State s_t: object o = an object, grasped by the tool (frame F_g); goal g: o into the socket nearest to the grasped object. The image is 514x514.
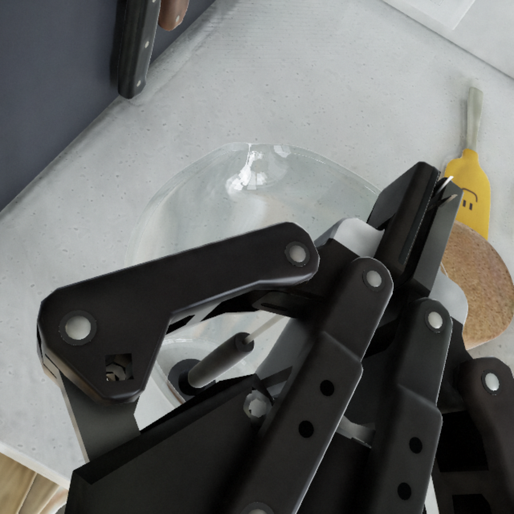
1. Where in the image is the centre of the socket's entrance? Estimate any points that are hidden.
(192, 382)
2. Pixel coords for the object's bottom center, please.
(196, 378)
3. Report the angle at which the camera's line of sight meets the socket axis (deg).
20
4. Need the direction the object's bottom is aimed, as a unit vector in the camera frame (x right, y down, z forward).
[-0.39, 0.41, 0.83]
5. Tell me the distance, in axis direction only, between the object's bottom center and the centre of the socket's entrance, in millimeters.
3.1
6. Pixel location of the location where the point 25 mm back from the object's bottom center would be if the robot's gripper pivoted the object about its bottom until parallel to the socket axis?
(206, 364)
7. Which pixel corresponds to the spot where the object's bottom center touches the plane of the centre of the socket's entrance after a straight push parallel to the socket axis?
(195, 380)
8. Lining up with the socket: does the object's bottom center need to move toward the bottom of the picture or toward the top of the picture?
down
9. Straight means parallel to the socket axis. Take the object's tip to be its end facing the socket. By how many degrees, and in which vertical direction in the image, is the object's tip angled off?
4° up
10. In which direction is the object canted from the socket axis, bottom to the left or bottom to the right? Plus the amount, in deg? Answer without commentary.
5 degrees left
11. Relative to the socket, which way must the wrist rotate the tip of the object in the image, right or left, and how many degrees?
Right, 5 degrees
